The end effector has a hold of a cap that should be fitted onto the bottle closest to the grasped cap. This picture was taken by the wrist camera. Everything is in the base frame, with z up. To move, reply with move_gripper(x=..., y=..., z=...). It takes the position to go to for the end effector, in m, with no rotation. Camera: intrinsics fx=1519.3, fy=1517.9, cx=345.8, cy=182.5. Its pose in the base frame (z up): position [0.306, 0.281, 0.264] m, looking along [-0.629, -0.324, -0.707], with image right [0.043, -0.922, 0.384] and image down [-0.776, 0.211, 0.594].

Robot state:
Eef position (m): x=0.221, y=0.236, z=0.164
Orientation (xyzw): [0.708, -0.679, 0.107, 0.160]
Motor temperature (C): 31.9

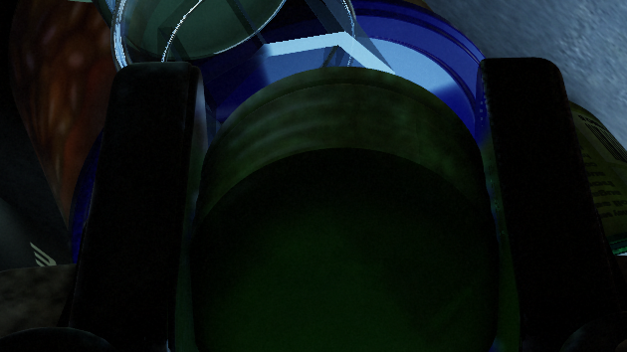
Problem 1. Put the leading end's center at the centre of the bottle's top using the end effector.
move_gripper(x=0.221, y=0.236, z=0.152)

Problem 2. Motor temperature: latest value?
31.9 C
